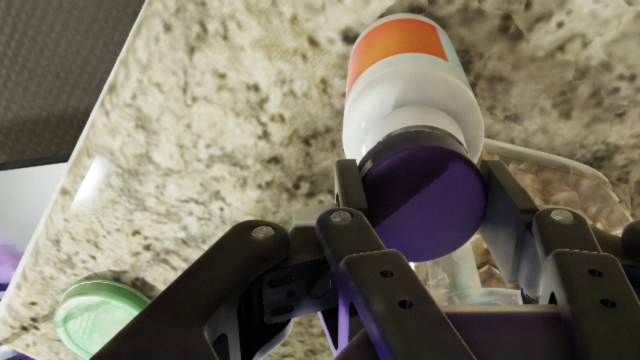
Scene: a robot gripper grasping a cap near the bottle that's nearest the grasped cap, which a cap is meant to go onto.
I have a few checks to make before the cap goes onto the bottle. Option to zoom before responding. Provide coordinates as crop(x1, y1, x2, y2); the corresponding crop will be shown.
crop(270, 60, 500, 290)
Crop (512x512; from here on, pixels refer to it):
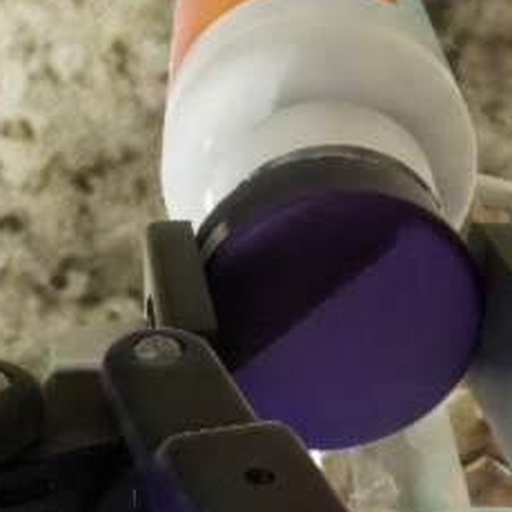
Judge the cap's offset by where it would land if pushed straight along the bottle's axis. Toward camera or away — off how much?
2.8 mm away from the camera.
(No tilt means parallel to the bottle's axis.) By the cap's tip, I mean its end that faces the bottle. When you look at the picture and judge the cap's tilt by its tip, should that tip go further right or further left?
The tip should go further right.
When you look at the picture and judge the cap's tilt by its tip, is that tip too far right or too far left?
The tip is too far left.
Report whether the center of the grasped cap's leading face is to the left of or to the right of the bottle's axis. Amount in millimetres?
Left, 2.1 mm
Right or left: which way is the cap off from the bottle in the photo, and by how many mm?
Left, 2.1 mm
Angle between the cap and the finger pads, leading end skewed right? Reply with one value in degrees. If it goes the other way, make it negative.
-3
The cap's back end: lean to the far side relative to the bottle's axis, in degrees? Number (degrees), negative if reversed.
-3
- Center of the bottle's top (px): x=328, y=250
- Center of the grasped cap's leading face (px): x=317, y=282
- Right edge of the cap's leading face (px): x=454, y=255
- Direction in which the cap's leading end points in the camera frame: [-0.05, -0.46, 0.89]
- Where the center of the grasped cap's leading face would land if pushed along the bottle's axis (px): x=315, y=268
